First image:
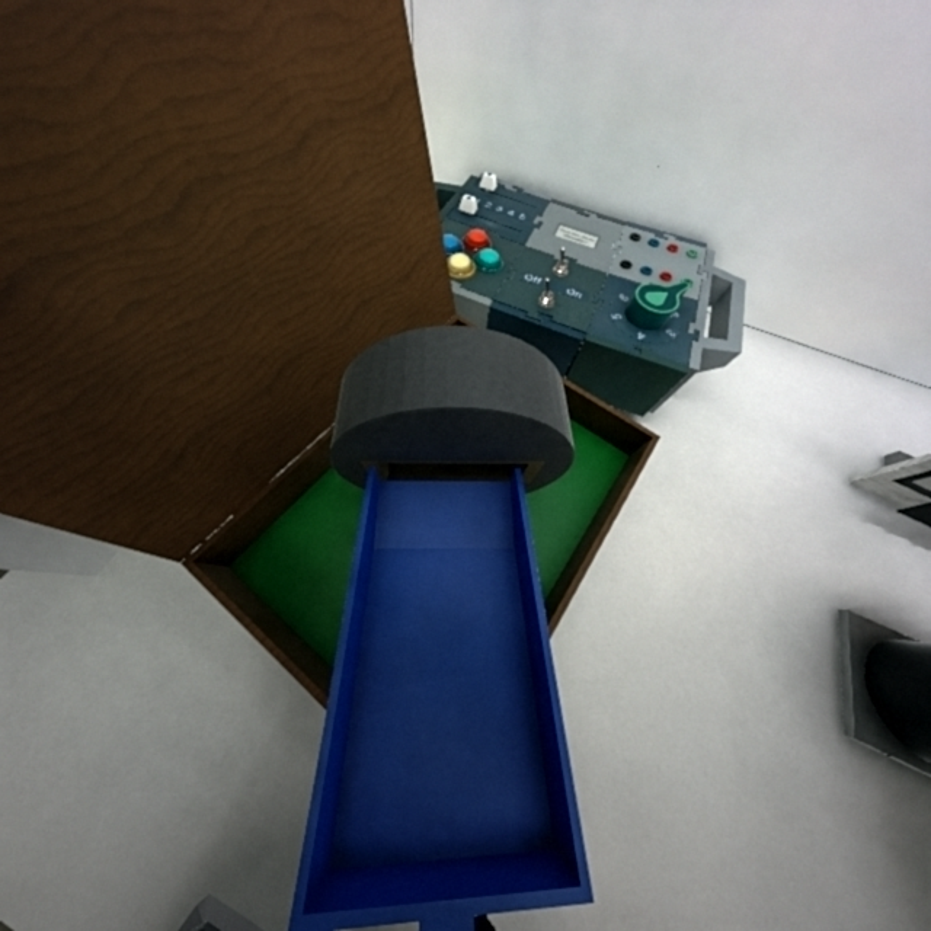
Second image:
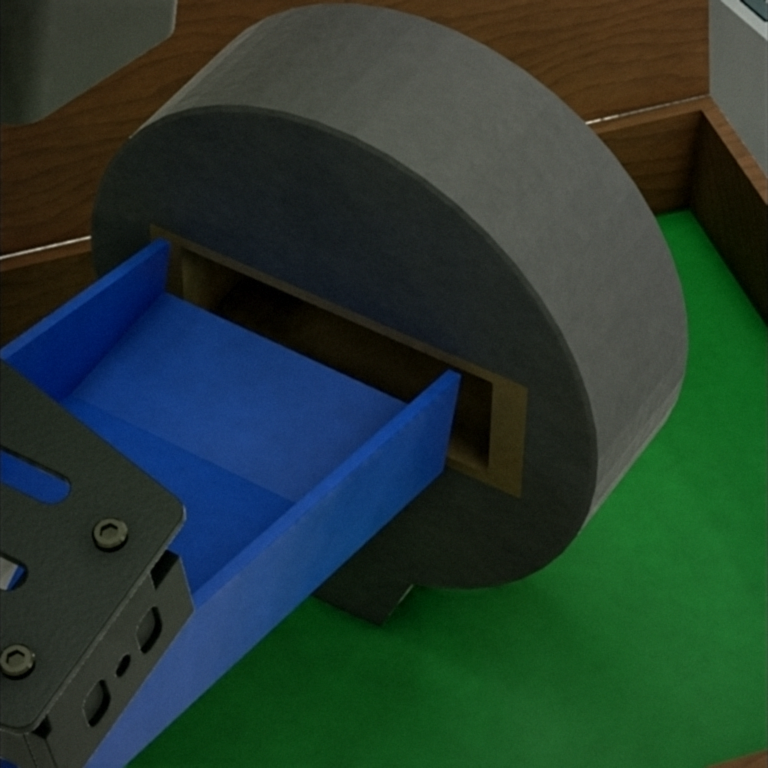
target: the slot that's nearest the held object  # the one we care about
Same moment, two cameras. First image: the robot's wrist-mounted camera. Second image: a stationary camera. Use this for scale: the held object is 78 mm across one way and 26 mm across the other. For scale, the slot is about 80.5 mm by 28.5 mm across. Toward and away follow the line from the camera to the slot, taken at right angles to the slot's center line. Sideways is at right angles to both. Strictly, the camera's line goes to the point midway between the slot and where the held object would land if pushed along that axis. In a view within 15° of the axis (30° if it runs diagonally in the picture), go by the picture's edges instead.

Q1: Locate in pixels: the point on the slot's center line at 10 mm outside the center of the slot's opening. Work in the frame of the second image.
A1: (309, 386)

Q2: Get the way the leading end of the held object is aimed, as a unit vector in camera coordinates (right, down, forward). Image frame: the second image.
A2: [0.51, -0.43, 0.75]

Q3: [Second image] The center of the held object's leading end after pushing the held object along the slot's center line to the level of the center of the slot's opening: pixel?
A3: (315, 335)

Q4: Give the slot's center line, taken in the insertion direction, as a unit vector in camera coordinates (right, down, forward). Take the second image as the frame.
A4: [0.53, -0.60, 0.61]

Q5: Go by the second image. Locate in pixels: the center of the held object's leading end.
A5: (299, 353)

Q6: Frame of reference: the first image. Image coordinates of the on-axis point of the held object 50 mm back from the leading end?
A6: (445, 573)

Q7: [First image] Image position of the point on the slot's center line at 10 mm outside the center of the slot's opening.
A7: (454, 489)

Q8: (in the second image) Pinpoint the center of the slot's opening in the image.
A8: (333, 359)

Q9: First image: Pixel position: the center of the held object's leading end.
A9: (445, 480)

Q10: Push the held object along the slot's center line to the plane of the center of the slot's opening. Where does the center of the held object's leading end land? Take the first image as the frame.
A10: (445, 469)

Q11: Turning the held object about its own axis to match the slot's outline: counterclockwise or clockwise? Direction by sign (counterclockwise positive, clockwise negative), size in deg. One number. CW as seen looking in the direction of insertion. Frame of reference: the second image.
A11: 1

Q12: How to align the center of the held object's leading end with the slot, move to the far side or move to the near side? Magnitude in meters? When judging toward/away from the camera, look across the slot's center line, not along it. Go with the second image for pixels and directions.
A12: far side, 0.0021 m

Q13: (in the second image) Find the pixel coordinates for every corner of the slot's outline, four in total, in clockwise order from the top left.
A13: (181, 246), (493, 382), (488, 474), (185, 338)

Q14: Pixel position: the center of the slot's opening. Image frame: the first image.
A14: (453, 473)

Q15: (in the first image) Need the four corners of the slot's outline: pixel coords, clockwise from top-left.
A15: (377, 463), (529, 463), (517, 481), (387, 481)

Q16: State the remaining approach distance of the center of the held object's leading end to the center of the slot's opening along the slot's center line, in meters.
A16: 0.0065 m

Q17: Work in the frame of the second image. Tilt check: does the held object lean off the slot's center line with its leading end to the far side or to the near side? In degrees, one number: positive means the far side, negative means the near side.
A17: 11

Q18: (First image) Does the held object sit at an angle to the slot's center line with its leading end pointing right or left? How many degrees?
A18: 0°

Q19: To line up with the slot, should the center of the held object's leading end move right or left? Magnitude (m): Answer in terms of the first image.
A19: right, 0.0046 m

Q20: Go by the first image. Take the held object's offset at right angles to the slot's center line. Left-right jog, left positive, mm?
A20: -4.6 mm
